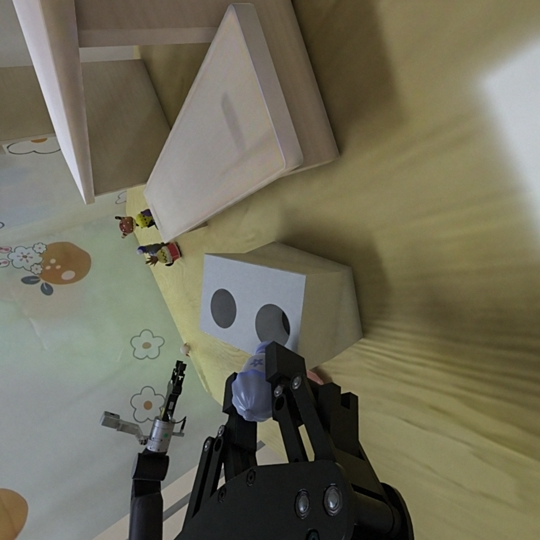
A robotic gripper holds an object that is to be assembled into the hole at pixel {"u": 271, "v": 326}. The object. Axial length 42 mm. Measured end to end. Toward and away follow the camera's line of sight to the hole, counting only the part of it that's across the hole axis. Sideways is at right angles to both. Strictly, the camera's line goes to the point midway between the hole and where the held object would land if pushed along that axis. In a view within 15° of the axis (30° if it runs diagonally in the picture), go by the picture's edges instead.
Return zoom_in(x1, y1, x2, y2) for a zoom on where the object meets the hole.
zoom_in(150, 250, 380, 480)
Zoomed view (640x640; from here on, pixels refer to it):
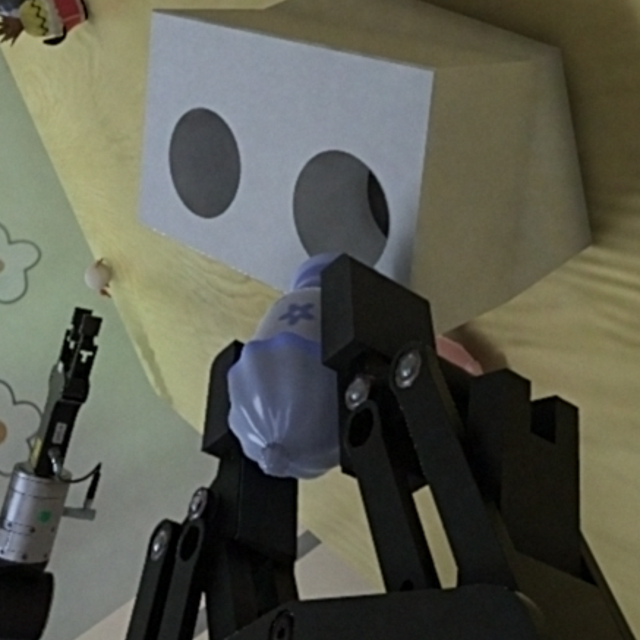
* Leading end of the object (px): (342, 296)
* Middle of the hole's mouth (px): (338, 214)
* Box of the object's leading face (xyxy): [292, 250, 394, 340]
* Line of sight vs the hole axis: 43°
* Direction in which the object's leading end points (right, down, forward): [0.26, -0.35, 0.90]
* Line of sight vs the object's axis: 39°
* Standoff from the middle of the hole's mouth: 12 mm
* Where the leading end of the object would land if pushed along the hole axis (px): (381, 282)
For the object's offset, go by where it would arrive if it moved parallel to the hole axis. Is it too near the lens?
Yes
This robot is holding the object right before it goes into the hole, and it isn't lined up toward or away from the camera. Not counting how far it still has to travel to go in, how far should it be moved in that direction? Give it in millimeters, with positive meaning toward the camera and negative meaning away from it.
-6 mm
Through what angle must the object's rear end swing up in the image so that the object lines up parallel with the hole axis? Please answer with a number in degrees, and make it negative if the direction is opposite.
26
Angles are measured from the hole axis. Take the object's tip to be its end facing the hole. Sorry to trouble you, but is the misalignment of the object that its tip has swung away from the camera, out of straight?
Yes
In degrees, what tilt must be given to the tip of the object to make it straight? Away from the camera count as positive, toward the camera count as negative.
-17°
